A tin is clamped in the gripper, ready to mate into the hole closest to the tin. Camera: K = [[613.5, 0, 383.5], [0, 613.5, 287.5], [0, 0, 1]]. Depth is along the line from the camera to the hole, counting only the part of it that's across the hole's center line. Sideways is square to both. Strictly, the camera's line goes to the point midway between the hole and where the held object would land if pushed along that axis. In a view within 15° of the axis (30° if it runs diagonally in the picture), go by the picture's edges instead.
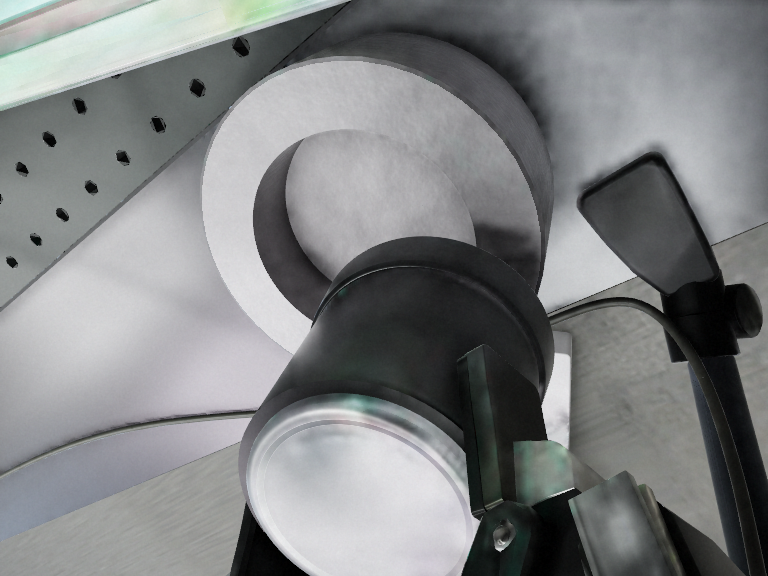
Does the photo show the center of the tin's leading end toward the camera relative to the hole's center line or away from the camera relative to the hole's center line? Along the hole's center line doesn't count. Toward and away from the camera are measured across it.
away
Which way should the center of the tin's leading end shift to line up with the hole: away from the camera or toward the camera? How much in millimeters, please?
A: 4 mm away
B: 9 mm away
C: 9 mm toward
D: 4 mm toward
C
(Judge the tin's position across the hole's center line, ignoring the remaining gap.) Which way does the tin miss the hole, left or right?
right
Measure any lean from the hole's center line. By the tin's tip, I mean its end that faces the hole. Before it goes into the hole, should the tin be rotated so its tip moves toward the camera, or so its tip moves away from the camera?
It should be rotated so its tip moves toward the camera.
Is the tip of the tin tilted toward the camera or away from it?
away
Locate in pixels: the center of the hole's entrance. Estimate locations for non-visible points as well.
(359, 245)
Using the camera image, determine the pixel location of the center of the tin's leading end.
(432, 347)
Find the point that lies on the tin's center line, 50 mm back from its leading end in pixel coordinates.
(390, 447)
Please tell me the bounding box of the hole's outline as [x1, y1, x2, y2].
[253, 129, 475, 342]
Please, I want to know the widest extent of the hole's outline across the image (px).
235 px
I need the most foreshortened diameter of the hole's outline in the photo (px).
199 px
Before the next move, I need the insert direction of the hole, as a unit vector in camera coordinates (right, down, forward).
[0.29, -0.49, 0.82]
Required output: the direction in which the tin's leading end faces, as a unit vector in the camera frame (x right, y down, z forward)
[0.27, -0.41, 0.87]
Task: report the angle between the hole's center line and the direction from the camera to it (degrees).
32.7°
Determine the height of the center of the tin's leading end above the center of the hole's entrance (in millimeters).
18 mm
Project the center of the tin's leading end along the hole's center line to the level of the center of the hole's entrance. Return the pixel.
(443, 316)
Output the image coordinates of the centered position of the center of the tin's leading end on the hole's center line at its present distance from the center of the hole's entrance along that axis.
(341, 271)
